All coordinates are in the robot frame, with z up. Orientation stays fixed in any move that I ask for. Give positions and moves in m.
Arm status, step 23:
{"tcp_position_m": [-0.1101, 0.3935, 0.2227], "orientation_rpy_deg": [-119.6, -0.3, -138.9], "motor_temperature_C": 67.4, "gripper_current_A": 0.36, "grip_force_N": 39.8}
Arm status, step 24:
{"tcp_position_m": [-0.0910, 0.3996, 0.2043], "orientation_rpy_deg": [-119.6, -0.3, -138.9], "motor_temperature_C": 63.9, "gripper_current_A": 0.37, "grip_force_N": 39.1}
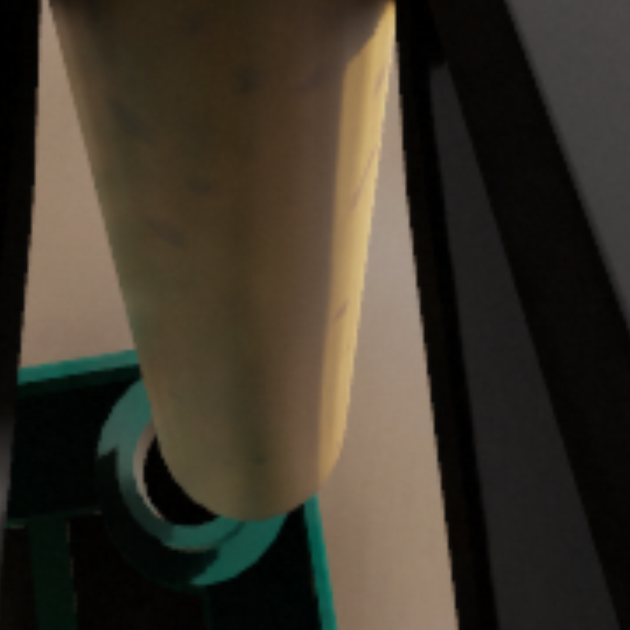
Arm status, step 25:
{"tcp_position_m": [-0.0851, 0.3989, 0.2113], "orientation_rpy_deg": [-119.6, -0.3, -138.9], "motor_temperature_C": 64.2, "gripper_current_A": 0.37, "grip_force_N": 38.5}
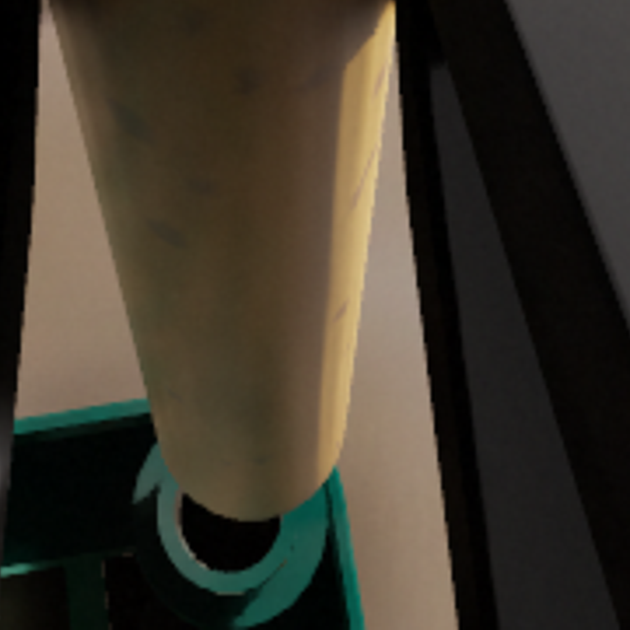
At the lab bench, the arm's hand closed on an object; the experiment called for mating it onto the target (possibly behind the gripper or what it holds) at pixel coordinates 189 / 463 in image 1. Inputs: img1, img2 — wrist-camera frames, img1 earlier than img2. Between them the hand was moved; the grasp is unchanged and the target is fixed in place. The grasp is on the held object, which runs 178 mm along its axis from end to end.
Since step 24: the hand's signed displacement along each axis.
[0.0059, -0.0007, 0.0070]

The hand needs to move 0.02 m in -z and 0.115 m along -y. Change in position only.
[0.0000, -0.1150, -0.0200]
